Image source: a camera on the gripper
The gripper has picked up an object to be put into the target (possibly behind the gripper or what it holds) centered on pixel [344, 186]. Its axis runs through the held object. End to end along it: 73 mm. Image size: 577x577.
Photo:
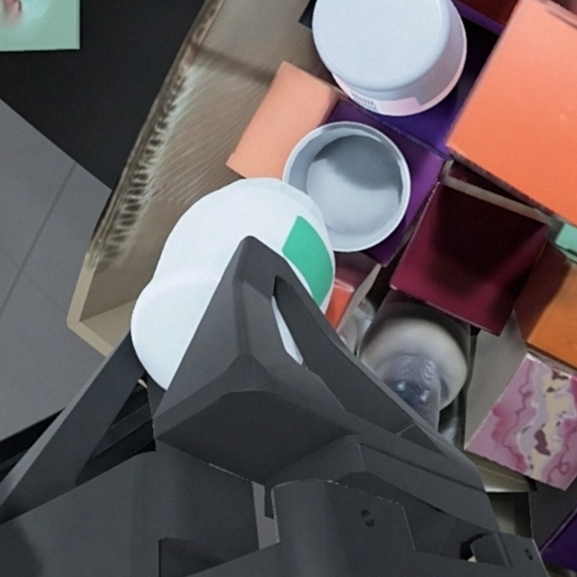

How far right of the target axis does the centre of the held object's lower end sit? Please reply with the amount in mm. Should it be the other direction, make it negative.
-21.5
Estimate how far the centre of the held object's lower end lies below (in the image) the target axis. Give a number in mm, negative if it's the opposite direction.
16.5
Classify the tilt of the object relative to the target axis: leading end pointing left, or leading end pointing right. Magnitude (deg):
7 degrees left
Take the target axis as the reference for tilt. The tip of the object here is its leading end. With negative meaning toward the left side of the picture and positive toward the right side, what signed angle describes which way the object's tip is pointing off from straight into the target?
-7°
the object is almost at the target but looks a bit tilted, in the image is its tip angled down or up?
its tip is angled up.
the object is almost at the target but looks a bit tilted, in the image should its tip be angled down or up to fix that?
its tip should be angled down.
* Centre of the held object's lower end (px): (264, 235)
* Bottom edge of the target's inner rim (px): (344, 245)
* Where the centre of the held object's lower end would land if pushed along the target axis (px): (293, 225)
